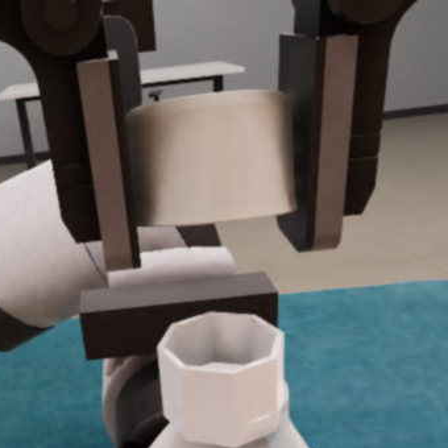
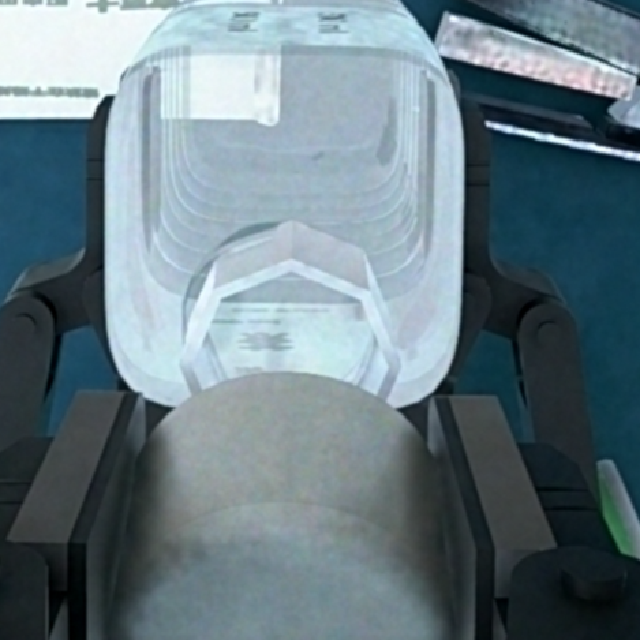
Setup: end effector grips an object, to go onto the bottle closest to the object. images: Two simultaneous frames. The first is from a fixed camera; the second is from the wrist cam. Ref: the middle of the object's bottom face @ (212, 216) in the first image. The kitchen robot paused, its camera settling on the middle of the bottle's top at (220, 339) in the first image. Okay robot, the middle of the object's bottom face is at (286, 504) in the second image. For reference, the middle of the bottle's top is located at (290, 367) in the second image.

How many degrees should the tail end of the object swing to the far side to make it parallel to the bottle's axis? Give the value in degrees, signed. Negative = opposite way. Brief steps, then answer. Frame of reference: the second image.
If it were straight, the object would be seen about 26° from end-on
It's seen about 39° from end-on
Its tail end leans 39 - 26 = 13° to the far side, so its leading end points to the near side
Answer: -13
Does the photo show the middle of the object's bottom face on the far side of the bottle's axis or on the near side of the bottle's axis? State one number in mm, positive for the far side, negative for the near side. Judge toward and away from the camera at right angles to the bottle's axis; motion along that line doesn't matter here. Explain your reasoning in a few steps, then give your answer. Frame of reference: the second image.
The second image: leading end at (286, 504), bottle at (290, 367)
The first image: leading end at (212, 216), bottle at (220, 339)
Let g be the gap along the axis, d the offset away from the second image's camera, and s the offset to the right in the second image
s ≈ -0.1 mm
In the second image it looks 13.6 mm out along the axis: 0.36 g + 0.93 d = 13.6
In the first image it looks 24.2 mm out along the axis: 0.87 g + 0.49 d - 0.07 s = 24.2
Solving: g = 25.0 mm, d = 4.9 mm
Answer: 4.9
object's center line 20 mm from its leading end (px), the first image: (205, 110)
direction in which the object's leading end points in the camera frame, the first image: [0.10, 0.97, 0.23]
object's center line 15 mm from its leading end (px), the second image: (282, 613)
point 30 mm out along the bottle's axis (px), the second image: (287, 479)
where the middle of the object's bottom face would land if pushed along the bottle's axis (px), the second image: (288, 407)
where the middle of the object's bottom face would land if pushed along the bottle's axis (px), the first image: (217, 328)
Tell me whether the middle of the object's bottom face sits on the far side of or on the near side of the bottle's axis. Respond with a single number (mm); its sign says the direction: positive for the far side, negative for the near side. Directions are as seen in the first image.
5.0
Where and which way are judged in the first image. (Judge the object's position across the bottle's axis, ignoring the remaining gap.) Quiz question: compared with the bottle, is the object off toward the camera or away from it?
Away from it
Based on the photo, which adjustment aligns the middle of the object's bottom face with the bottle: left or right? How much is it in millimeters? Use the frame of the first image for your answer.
right, 0.6 mm
